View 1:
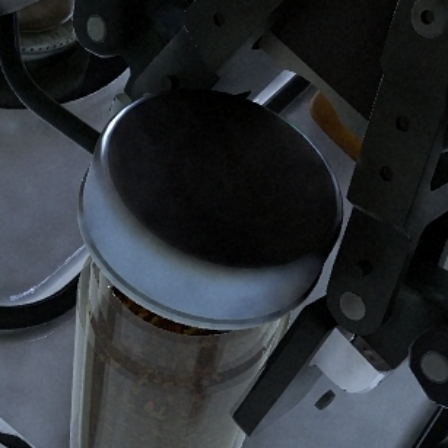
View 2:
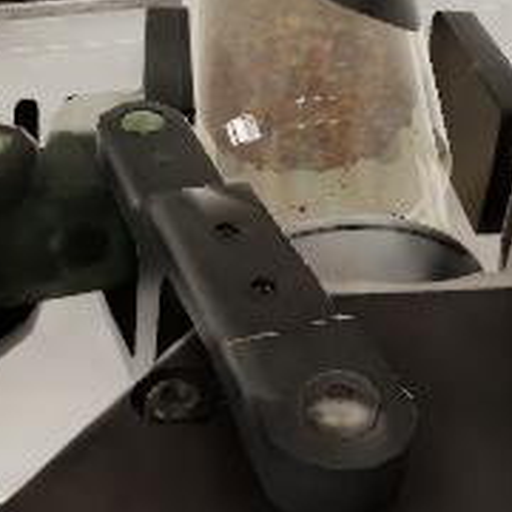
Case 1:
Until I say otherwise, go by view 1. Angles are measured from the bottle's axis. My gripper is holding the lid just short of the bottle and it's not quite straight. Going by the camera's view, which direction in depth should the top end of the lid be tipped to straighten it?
Toward the camera
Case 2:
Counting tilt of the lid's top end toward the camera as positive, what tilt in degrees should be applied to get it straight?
7°
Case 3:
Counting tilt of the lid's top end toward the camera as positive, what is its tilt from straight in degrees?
-7°
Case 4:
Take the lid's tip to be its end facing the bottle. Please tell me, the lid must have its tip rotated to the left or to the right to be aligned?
To the right.
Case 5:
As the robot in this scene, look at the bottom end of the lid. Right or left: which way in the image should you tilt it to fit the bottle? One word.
right
